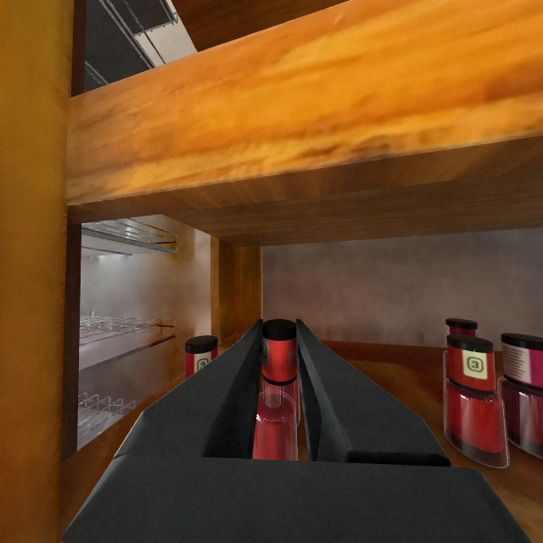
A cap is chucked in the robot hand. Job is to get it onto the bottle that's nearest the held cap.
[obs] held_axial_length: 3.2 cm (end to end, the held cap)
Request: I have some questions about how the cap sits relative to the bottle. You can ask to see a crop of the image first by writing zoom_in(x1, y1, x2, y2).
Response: zoom_in(220, 290, 330, 400)
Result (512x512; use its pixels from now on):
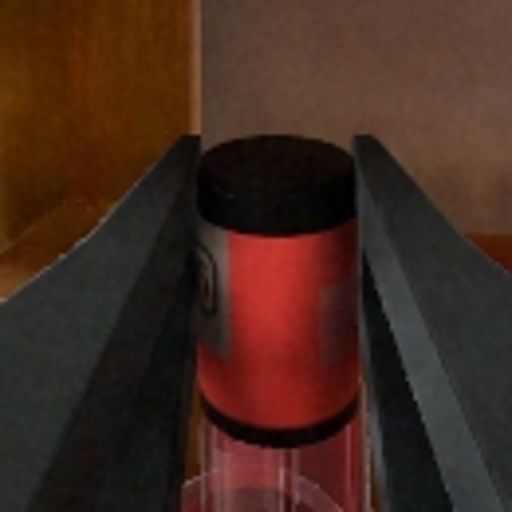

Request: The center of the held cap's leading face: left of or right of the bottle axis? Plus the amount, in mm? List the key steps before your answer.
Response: Bottom at (278, 391), bottle at (248, 425)
Gap along the axis ≈ 4.5 mm
Pushed straight on, it lands at (279, 425)
Its miss has a component of 31.2 px right
Scale that way ≈ 7.39 px/mm
Offset = 31.2 / 7.39 = 4.2 mm
So: right, 4.2 mm

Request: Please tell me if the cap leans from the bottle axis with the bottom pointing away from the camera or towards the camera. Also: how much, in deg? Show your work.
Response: Bottom at (278, 391)
30 mm back along its center line: (276, 172)
If it were straight, that would be at (276, 165)
The difference has a component of 6.0 px towards the camera
At about 2.05 px/mm, that's 6.0 / 2.05 = 2.9 mm
Its upper end leans asin(2.9 / 30) = 6° that way, so its bottom points away from the camera
So: away, 6°

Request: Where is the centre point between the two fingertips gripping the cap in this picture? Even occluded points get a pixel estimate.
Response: (277, 171)

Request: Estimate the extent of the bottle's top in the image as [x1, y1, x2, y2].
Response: [199, 398, 296, 455]

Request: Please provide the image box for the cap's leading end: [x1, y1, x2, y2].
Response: [199, 344, 359, 448]

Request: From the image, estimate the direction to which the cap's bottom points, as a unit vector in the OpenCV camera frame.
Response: [0.01, 1.00, 0.06]
